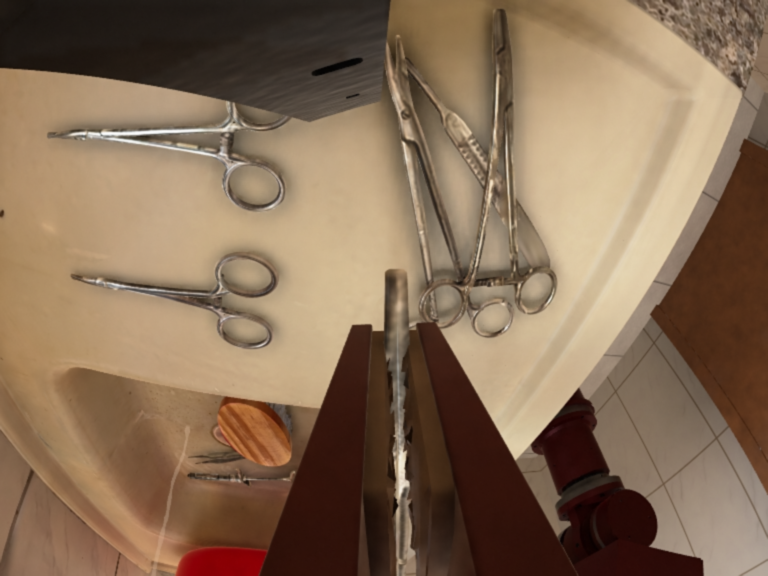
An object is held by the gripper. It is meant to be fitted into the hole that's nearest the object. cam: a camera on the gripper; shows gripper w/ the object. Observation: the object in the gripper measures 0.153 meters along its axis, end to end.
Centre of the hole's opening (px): [337, 66]
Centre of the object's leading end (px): [395, 269]
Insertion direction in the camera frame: [-0.27, -0.90, -0.36]
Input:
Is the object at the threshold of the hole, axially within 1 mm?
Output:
No
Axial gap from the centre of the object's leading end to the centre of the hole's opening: 28.8 mm
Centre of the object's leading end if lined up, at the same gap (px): [394, 265]
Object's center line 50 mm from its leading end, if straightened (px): [456, 493]
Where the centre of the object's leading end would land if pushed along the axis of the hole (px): [336, 63]
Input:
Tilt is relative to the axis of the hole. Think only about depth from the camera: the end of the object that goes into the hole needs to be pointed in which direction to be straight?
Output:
Away from the camera
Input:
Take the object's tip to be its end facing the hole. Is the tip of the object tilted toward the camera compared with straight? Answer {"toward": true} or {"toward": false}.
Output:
{"toward": true}
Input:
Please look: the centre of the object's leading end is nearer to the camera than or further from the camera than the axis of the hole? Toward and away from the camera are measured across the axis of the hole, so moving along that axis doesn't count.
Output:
Nearer
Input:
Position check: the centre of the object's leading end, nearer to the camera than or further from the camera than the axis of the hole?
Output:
Nearer
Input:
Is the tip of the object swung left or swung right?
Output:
It's swung right.
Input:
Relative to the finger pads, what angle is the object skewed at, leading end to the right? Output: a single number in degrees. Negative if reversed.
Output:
0
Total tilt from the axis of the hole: 15°
